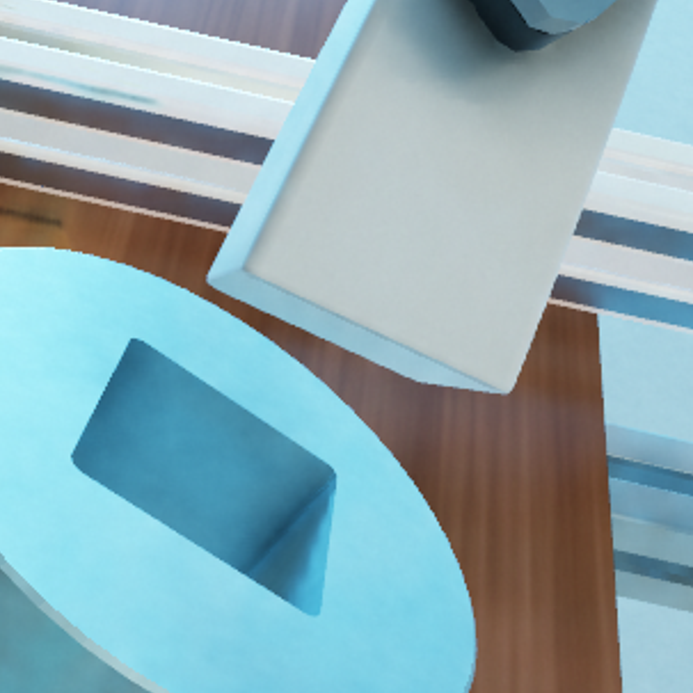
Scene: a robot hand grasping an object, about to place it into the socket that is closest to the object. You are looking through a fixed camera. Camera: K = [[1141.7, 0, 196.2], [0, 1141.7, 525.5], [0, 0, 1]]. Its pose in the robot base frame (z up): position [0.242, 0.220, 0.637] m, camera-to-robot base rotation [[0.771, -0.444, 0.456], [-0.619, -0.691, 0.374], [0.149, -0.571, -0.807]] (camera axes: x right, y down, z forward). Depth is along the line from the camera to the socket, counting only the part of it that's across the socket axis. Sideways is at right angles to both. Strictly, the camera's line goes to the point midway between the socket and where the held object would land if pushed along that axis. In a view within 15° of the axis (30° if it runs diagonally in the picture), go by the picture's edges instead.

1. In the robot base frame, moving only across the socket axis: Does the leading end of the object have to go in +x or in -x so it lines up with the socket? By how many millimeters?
1 mm -x
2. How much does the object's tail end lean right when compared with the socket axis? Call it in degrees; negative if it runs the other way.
-15.3
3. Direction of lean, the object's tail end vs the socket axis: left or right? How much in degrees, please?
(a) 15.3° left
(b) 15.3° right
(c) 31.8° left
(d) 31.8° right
a
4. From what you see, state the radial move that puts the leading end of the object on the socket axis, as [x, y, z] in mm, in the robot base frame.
[-0.7, 1.6, 0.5]
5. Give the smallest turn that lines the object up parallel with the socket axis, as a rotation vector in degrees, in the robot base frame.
[22, -17, -13]
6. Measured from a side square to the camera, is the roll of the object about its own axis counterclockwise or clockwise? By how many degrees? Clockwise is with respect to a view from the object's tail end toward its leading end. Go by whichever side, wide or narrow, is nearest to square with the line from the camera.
12.8° counterclockwise
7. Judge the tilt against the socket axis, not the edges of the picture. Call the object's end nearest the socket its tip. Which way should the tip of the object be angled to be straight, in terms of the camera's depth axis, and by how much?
Away from the camera, 26.7°
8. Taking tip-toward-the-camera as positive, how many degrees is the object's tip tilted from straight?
26.7 degrees
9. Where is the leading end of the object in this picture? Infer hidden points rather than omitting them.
(343, 335)
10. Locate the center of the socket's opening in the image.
(218, 467)
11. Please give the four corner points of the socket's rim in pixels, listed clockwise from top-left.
(132, 333), (338, 470), (319, 622), (66, 463)
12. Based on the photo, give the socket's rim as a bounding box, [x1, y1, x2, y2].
[66, 333, 338, 622]
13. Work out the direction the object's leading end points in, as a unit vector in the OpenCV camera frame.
[-0.40, 0.91, 0.11]
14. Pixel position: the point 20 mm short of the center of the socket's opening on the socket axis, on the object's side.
(299, 367)
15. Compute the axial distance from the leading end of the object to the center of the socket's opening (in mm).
27
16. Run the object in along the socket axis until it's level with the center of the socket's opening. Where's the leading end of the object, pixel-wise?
(229, 474)
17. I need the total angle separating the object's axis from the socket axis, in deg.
30.4
